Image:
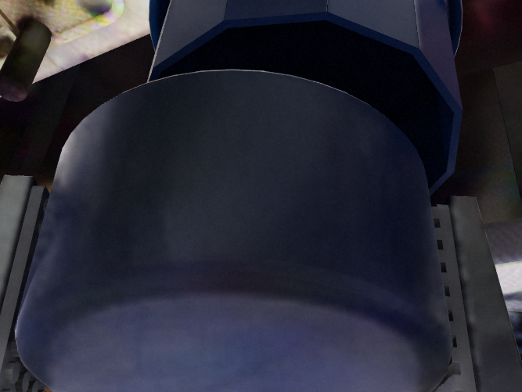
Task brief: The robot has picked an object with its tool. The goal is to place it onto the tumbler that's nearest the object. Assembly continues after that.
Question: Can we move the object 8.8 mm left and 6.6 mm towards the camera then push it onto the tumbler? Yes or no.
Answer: No. That move goes the wrong way. Tilt the object's tail end 3° left and 3° towards the camera, pivoting on its leading end. Move the object 8.8 mm right and 6.6 mm towards the camera. Then push it straight on.
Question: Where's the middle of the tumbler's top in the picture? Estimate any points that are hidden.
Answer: (296, 150)
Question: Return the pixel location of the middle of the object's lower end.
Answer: (243, 203)
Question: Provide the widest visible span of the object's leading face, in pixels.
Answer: 369
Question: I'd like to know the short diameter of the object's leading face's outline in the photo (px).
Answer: 220
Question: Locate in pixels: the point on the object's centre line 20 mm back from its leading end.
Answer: (238, 300)
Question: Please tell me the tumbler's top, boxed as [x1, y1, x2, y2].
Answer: [135, 11, 460, 242]
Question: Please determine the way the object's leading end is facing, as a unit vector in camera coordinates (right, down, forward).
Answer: [0.02, -0.83, 0.55]
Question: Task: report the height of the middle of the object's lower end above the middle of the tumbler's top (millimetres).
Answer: 8.2
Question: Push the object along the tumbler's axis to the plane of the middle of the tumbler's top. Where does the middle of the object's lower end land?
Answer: (247, 170)
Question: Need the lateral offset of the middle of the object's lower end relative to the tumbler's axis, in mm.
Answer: 11.0
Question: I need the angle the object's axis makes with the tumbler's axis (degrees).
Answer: 4
